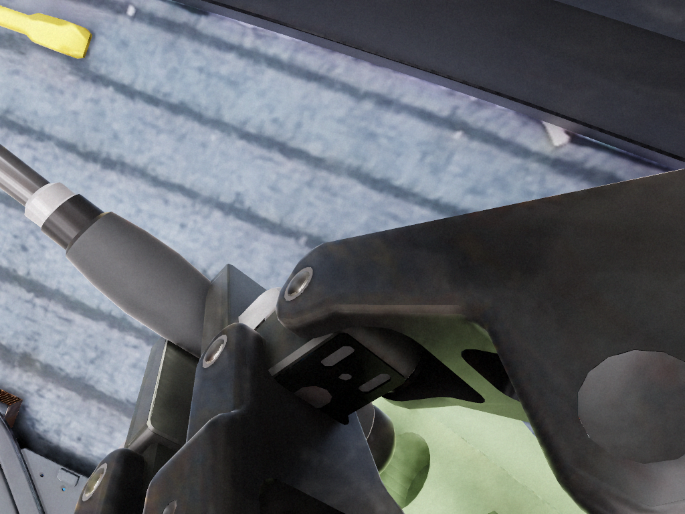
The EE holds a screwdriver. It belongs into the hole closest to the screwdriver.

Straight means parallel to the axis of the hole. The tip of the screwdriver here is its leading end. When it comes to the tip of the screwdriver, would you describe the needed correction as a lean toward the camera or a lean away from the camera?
Away

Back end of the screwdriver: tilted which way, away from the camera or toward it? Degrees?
Away from the camera, 3°

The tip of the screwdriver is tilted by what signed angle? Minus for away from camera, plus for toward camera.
+3°

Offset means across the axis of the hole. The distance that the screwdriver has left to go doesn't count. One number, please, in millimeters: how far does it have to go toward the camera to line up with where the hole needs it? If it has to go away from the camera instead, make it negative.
+7.7 mm
